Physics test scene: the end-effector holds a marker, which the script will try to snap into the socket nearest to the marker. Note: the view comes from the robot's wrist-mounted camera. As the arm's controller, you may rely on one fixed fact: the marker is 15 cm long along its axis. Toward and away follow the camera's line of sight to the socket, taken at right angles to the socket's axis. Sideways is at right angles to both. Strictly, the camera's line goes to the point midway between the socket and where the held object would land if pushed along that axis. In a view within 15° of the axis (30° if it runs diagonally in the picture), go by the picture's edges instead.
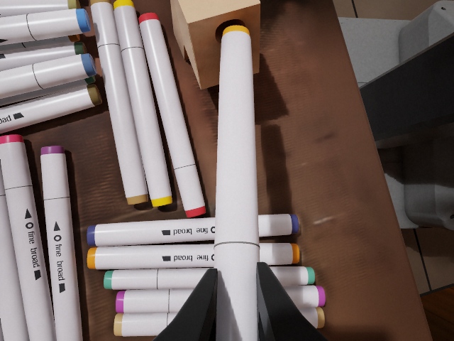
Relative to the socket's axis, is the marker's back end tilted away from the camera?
no
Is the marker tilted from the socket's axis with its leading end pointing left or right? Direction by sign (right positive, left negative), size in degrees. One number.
17
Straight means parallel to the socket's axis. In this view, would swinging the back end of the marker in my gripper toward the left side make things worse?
Yes
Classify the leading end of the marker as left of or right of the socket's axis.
right
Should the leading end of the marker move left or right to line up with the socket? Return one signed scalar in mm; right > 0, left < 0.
-2.1
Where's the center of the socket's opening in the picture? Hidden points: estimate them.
[230, 32]
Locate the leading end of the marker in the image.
[236, 34]
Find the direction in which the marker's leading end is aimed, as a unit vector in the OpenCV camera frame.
[0.01, -0.87, 0.49]
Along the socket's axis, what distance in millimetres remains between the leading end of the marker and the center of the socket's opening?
2.8 mm
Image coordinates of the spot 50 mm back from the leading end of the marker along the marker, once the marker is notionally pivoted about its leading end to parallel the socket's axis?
[271, 105]
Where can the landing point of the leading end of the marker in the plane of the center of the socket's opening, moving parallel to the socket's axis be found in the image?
[234, 31]
